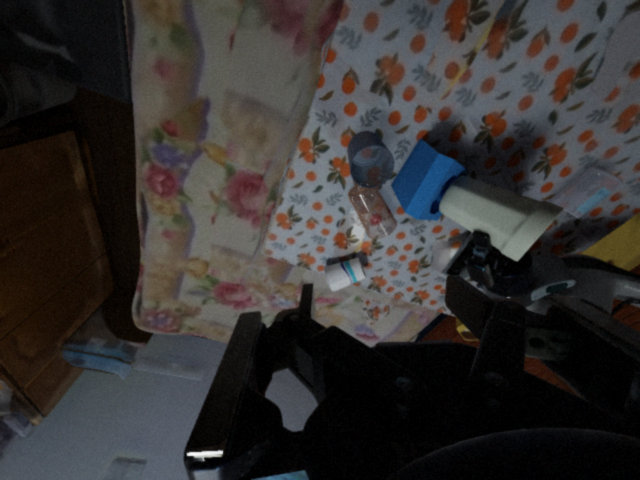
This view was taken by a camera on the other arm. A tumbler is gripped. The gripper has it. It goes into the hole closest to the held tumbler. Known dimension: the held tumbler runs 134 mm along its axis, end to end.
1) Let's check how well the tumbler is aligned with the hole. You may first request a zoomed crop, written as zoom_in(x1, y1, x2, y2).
zoom_in(380, 90, 570, 280)
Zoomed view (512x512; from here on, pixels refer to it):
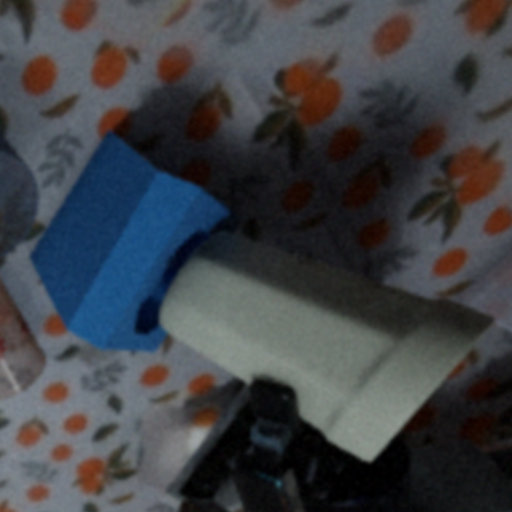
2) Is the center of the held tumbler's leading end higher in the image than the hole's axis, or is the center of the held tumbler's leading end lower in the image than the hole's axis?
higher
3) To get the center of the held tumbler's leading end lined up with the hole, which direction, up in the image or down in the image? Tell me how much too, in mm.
7 mm down
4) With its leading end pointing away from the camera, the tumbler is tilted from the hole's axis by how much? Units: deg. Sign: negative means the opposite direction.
0
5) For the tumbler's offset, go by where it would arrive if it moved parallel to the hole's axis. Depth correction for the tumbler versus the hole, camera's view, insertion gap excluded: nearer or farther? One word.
nearer
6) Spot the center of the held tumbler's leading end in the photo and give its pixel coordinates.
(190, 280)
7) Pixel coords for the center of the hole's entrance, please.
(172, 285)
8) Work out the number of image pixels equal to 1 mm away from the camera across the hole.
0.5
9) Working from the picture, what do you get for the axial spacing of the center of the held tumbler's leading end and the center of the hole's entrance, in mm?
3
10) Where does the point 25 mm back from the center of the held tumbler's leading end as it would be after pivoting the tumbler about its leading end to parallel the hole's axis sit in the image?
(228, 297)
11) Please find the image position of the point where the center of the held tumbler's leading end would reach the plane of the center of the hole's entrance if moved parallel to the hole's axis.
(186, 278)
